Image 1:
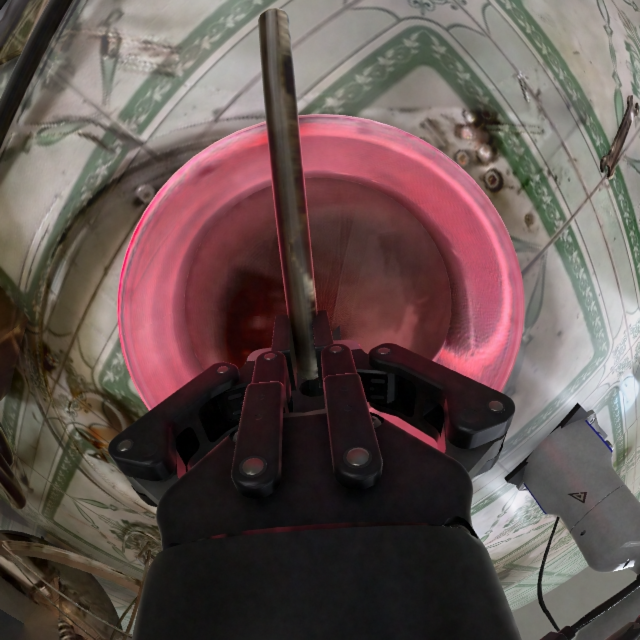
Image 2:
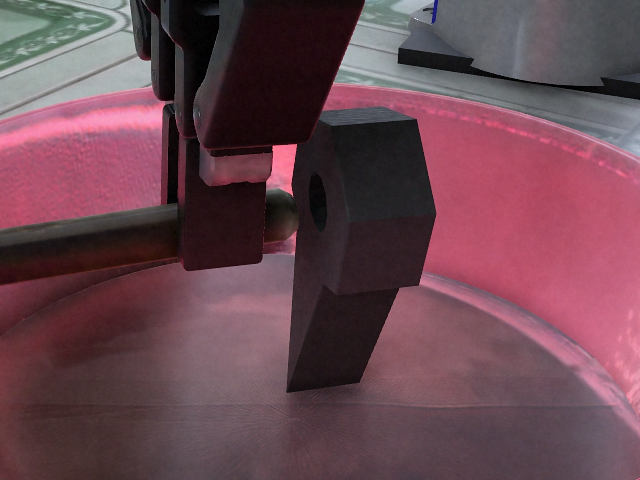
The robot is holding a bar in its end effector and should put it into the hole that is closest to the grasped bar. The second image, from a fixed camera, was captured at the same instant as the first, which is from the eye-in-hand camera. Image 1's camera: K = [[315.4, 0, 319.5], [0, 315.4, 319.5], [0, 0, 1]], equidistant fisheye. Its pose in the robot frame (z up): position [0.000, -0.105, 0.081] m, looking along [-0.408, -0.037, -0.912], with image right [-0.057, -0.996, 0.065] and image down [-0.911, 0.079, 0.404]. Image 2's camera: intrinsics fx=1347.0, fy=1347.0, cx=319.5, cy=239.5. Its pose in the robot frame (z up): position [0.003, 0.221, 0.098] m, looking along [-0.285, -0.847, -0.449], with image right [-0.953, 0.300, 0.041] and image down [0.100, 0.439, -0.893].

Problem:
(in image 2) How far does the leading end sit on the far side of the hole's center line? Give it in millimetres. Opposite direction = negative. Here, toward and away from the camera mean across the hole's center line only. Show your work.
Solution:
Image 2: leading end at (298, 211), hole at (317, 202)
Image 1: leading end at (310, 377), hole at (314, 387)
Let g be the gap along the axis, d the offset away from image 2's camera, and s the offset downward in image 2
s ≈ 2.2 mm
In image 2 it looks 5.7 mm out along the axis: 0.96 g + 0.29 d = 5.7
In image 1 it looks -1.8 mm across the axis (right is positive): 0.89 d - 0.45 s = -1.8
Solving: g = 6.2 mm, d = -0.9 mm
So: -0.9
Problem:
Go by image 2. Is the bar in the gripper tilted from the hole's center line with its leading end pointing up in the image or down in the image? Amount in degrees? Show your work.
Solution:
Leading end at (298, 211)
50 mm back along its center line: (121, 239)
If it were straight, that would be at (120, 229)
The difference has a component of 9.7 px down in the image
At about 3.71 px/mm, that's 9.7 / 3.71 = 2.6 mm
Its rear end leans asin(2.6 / 50) = 3° that way, so its leading end points up in the image
So: up, 3 deg
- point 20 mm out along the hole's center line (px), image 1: (311, 357)
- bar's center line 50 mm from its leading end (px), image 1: (299, 290)
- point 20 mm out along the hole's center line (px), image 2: (249, 208)
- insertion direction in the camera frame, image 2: [0.95, -0.10, 0.29]
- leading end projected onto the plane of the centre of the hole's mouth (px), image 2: (319, 209)
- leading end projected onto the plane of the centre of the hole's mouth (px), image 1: (311, 386)
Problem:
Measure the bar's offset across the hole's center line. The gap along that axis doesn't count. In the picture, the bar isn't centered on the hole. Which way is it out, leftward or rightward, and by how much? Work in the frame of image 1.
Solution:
Leftward, 1.8 mm
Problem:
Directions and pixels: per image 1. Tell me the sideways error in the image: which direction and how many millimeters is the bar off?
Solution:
Left, 1.8 mm
